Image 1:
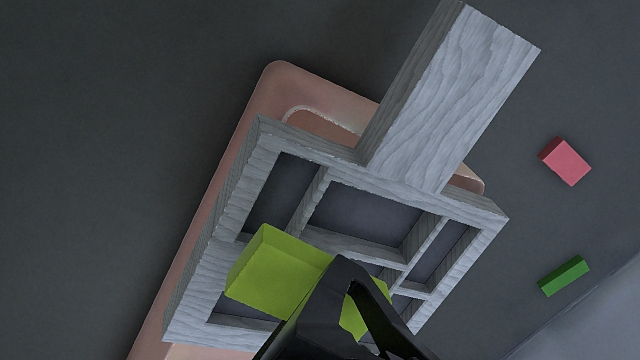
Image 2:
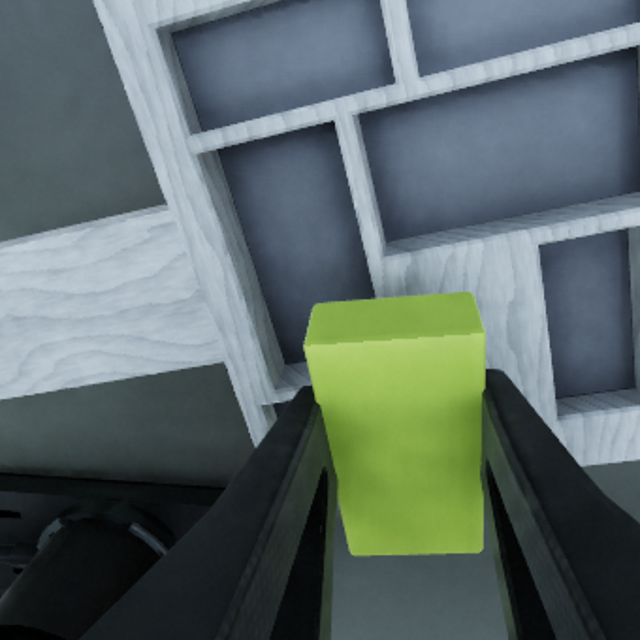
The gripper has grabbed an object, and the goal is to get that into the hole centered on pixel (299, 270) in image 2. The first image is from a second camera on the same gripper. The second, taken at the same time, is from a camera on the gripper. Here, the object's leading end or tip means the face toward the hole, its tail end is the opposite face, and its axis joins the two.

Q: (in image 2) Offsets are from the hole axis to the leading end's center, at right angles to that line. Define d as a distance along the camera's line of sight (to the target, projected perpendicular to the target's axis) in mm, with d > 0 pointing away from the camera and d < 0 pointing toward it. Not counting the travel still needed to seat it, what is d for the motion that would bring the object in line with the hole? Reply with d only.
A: -17.9
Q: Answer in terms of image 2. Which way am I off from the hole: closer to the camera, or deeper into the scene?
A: Deeper into the scene.
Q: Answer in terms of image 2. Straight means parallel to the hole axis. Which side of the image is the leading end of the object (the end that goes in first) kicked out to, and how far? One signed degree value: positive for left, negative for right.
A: 4.5°
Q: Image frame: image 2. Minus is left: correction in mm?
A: -29.3 mm
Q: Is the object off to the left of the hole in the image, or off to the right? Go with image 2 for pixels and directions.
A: It's off to the right.
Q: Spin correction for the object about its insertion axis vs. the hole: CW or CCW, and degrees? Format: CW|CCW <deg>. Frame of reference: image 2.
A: CCW 6.5
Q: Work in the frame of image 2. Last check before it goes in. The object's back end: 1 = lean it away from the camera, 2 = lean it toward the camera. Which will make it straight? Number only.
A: 2
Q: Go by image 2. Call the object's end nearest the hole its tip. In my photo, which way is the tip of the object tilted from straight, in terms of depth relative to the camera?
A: Toward the camera
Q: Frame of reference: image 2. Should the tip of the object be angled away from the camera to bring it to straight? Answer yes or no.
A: yes
